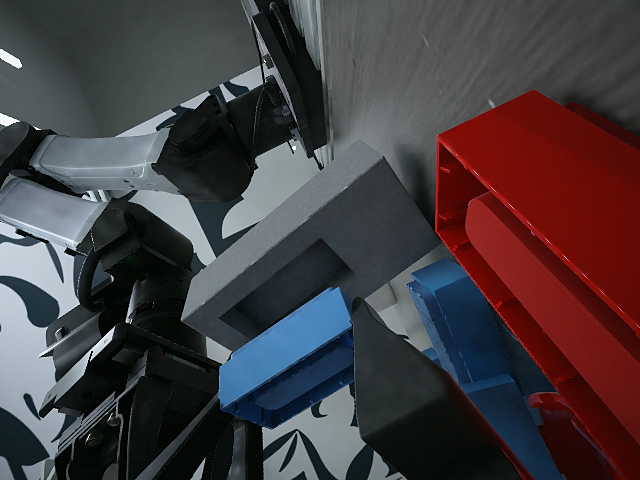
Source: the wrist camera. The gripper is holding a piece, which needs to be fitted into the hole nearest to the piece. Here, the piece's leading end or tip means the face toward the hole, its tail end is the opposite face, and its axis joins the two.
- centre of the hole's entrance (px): (290, 298)
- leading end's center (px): (297, 333)
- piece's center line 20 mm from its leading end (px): (305, 373)
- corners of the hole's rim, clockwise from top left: (217, 318), (320, 237), (360, 278), (265, 349)
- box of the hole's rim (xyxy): [217, 237, 360, 349]
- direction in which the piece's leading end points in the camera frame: [-0.22, -0.57, 0.79]
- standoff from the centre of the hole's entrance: 20.3 mm
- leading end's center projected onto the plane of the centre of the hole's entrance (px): (292, 303)

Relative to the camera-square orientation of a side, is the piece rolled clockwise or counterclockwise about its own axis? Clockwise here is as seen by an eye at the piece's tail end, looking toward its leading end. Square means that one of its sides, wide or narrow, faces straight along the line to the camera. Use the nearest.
counterclockwise

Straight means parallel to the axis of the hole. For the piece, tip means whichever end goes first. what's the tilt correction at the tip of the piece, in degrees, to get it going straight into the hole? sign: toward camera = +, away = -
-6°

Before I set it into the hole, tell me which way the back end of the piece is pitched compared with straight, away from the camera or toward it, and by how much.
Away from the camera by 6°

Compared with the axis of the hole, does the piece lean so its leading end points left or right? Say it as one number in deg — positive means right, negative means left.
-1

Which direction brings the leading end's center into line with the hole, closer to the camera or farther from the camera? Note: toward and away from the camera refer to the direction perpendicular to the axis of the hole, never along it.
closer

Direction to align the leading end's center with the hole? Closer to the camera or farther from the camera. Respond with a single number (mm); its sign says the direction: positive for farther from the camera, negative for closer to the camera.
-4.0
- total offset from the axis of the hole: 4.0 mm
